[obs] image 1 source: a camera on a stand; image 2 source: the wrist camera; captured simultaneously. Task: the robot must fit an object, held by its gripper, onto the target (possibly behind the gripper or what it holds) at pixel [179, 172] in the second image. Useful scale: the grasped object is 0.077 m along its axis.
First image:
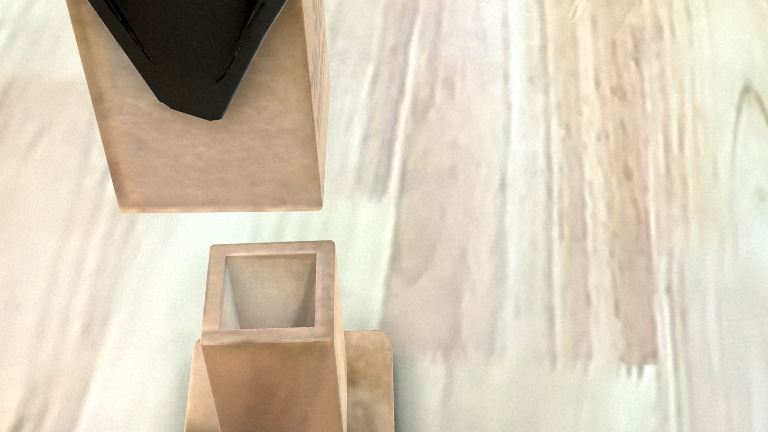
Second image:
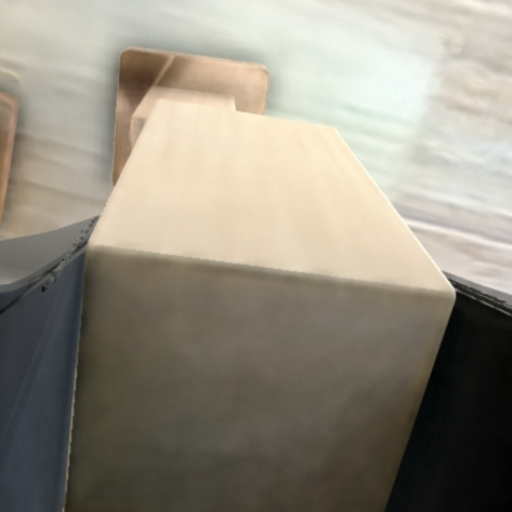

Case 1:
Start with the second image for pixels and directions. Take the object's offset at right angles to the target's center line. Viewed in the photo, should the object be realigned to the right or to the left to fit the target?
Left
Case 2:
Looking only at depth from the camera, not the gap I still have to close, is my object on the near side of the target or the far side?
It's on the near side.
